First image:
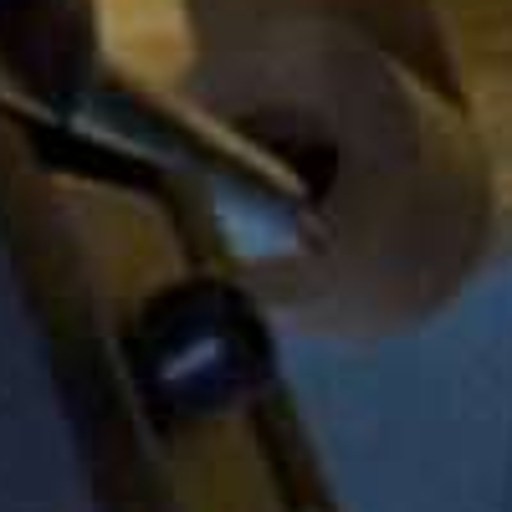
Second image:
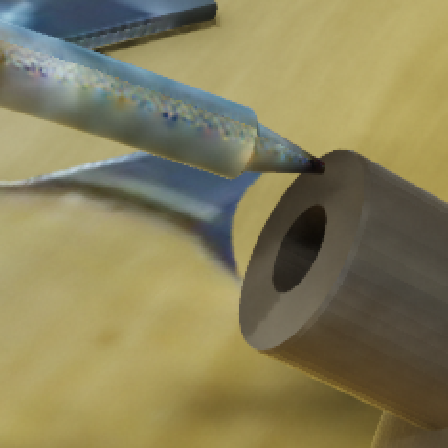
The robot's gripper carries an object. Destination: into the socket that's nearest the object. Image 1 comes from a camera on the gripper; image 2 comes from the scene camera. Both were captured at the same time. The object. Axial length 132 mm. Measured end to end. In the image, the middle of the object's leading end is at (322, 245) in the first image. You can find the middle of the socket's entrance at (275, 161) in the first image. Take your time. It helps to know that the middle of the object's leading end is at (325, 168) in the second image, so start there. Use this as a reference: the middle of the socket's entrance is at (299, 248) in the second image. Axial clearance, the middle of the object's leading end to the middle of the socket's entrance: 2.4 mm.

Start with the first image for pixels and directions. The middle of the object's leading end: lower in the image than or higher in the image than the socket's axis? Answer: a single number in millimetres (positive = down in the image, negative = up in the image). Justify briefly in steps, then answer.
Leading end at (322, 245), socket at (275, 161)
Gap along the axis ≈ 2.4 mm
Pushed straight in, it lands at (332, 251)
Its miss has a component of 98.8 px down in the image
Scale that way ≈ 13.28 px/mm
Offset = 98.8 / 13.28 = 7.4 mm
Answer: 7.4
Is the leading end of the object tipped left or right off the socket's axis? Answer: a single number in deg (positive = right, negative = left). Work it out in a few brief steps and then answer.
Leading end at (322, 245)
30 mm back along its center line: (90, 116)
If it were straight, that would be at (161, 162)
The difference has a component of 73.1 px left
At about 15.54 px/mm, that's 73.1 / 15.54 = 4.7 mm
Its rear end leans asin(4.7 / 30) = 9° that way, so its leading end points right
Answer: 9
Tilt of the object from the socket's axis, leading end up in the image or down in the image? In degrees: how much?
down, 7°
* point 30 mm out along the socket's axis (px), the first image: (113, 65)
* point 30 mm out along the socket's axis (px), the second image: (20, 106)
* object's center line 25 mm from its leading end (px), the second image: (74, 97)
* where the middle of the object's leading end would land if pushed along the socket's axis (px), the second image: (346, 180)
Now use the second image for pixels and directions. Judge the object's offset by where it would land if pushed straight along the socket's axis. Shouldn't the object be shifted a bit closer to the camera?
No
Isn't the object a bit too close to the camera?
Yes
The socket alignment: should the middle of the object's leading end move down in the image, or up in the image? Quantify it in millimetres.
down, 8.0 mm
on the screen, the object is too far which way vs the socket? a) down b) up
b
